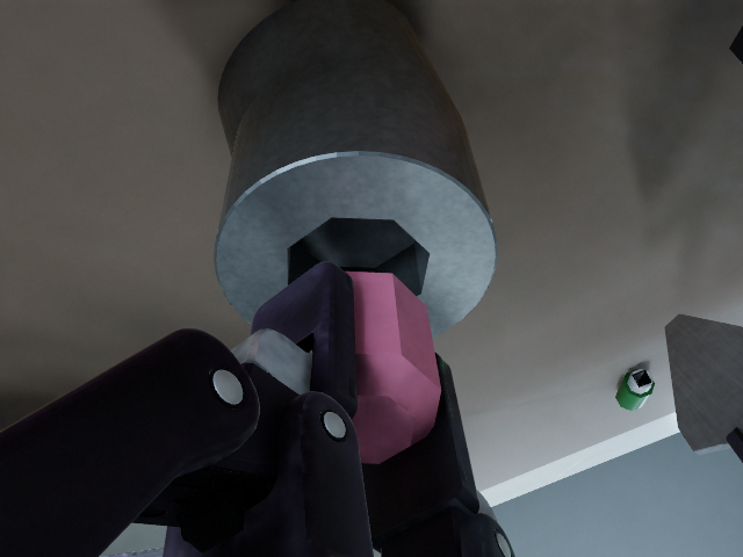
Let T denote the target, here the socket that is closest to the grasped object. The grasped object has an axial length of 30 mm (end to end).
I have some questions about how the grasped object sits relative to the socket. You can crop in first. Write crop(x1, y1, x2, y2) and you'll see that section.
crop(160, 100, 600, 540)
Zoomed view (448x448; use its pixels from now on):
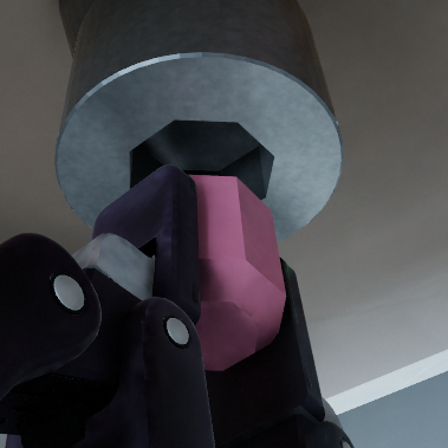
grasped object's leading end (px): (203, 228)
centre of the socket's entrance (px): (200, 175)
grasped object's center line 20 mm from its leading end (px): (205, 296)
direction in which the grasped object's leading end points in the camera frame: [-0.04, -0.58, 0.81]
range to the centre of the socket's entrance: 14.1 cm
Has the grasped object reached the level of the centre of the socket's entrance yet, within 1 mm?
no
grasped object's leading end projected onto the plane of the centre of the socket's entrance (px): (201, 185)
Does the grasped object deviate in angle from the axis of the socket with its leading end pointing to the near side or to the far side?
far side
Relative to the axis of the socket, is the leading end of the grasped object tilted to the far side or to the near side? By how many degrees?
10° to the far side
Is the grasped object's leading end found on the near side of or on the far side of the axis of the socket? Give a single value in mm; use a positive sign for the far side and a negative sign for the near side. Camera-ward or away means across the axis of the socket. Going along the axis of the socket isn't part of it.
3
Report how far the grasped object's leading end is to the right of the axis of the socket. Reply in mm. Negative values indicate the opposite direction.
0
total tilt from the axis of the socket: 10°
